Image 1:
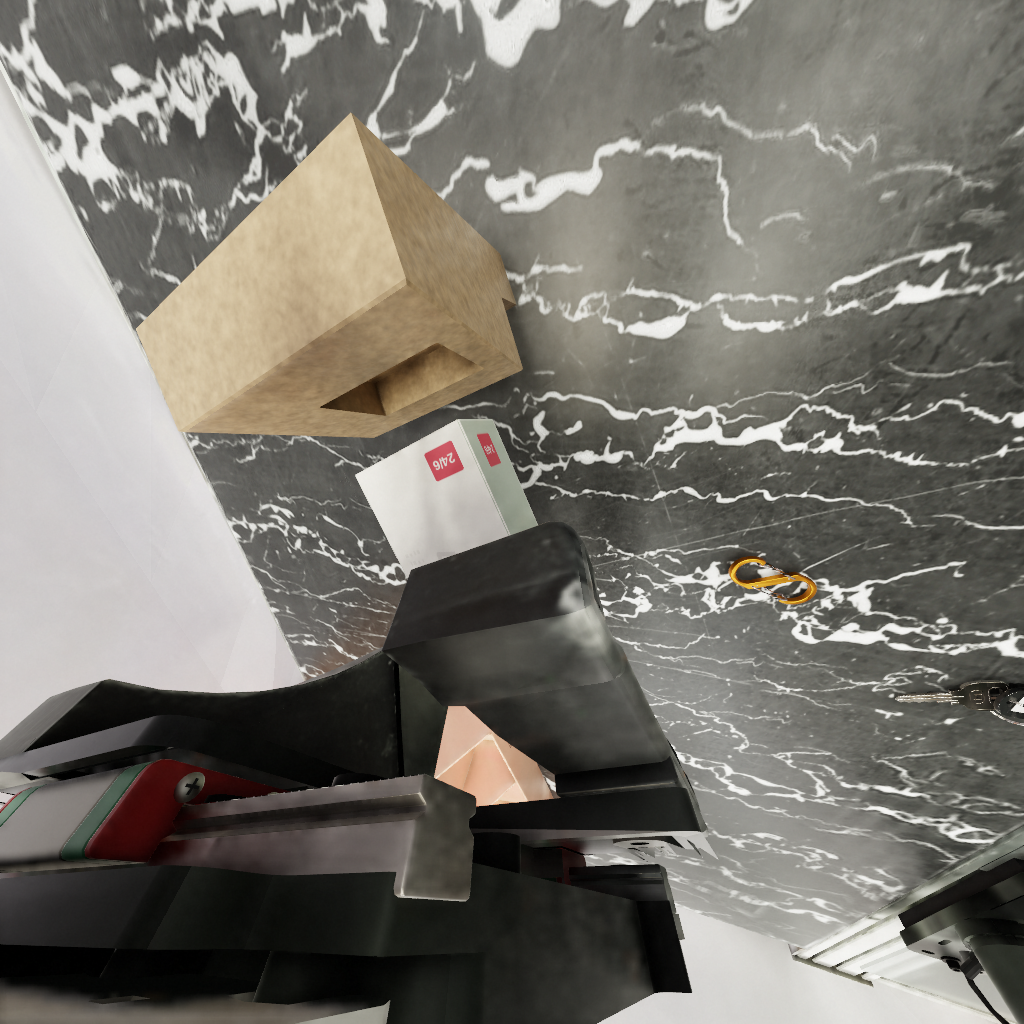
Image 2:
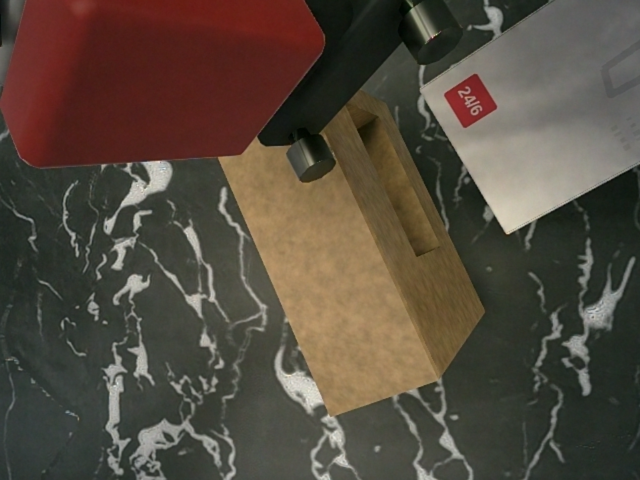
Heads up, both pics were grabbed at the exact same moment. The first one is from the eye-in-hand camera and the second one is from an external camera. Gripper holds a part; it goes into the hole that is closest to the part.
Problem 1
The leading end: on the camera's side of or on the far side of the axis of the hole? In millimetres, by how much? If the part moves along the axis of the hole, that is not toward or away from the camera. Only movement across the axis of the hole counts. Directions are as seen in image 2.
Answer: Far side, 8.3 mm
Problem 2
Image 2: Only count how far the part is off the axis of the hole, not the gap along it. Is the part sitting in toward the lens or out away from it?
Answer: out
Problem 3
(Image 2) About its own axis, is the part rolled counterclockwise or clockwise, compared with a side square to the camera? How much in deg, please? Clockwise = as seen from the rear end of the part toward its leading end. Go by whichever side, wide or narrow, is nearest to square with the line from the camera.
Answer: Clockwise, 8°
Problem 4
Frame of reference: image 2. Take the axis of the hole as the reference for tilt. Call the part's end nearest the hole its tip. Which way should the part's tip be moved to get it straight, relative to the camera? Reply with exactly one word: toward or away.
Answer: away
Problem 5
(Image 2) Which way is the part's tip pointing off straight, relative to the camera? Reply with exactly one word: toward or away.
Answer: toward
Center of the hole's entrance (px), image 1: (406, 386)
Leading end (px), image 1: (426, 445)
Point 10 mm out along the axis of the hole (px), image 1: (414, 412)
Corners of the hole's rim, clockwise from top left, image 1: (318, 407), (437, 342), (484, 368), (386, 415)
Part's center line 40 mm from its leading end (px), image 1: (466, 529)
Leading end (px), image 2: (466, 165)
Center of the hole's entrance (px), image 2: (395, 179)
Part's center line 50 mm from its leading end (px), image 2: (614, 76)
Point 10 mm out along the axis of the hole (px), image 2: (422, 165)
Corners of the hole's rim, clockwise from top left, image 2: (343, 100), (378, 116), (441, 247), (416, 257)
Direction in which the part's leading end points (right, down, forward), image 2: [-0.81, 0.49, 0.32]
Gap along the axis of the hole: 21.4 mm
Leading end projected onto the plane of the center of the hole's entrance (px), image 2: (409, 194)
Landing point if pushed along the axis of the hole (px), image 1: (409, 396)
